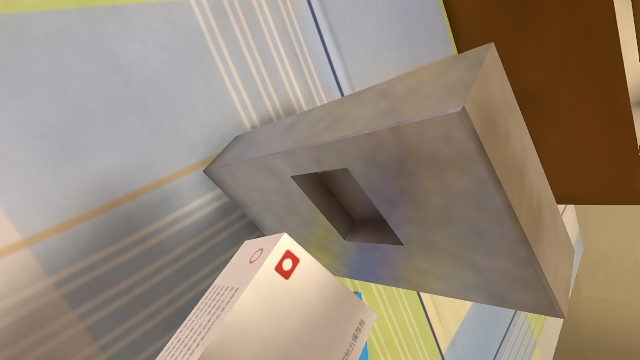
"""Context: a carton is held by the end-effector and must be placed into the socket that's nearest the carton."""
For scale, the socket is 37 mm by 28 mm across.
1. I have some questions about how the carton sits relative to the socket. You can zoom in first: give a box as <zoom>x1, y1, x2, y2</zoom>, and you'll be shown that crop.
<zoom>170, 20, 510, 360</zoom>
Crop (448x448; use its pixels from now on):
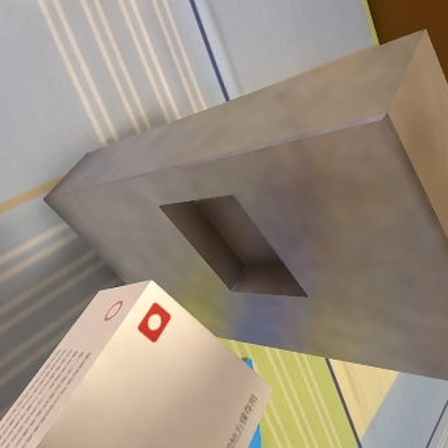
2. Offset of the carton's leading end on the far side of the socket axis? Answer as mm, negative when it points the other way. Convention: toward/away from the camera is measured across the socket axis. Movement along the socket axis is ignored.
-5.2
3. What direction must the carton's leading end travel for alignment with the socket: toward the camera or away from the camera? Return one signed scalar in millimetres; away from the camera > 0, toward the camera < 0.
5.2
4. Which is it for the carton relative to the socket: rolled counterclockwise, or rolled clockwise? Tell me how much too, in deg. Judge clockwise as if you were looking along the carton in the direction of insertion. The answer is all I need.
12° counterclockwise
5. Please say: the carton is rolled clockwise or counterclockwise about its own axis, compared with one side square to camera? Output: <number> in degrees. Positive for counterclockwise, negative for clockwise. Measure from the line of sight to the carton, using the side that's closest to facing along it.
-26
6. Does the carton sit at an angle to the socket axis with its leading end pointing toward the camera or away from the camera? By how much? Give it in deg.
1° away
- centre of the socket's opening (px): (231, 250)
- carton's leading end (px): (181, 336)
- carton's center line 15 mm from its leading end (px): (144, 398)
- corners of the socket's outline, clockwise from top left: (157, 205), (233, 194), (309, 297), (231, 291)
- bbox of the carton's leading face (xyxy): [99, 278, 275, 388]
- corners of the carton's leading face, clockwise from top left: (99, 289), (152, 278), (275, 388), (203, 377)
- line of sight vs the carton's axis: 73°
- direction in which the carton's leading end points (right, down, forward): [0.49, -0.70, 0.52]
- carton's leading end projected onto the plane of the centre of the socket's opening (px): (237, 242)
